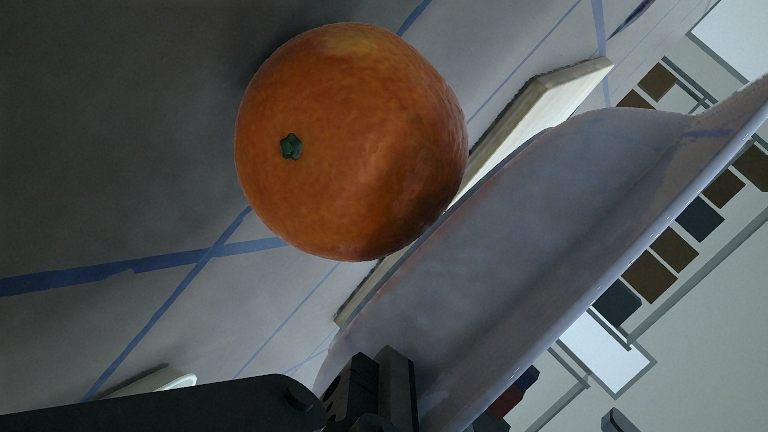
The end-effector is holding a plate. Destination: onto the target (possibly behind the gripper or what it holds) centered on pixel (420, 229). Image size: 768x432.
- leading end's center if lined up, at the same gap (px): [438, 246]

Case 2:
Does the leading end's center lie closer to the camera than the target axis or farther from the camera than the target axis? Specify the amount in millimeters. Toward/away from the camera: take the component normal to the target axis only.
Unclear from this view: somewhere between 3.0 mm closer and 7.0 mm farther. A closer look or another angle would help.
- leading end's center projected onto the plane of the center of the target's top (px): [425, 225]

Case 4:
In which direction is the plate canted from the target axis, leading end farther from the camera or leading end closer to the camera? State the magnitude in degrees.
0°

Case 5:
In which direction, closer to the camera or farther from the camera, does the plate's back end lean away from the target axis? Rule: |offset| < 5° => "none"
none

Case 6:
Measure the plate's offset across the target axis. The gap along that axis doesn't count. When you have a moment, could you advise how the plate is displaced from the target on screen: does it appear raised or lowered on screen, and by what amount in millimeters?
Raised, 1.8 mm

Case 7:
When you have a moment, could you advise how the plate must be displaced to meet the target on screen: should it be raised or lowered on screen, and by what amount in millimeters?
Lowered, 1.8 mm
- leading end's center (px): [442, 243]

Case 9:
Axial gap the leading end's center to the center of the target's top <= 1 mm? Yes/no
no
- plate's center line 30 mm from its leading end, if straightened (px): [508, 308]
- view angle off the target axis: 82°
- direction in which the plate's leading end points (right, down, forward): [-0.69, -0.70, 0.18]
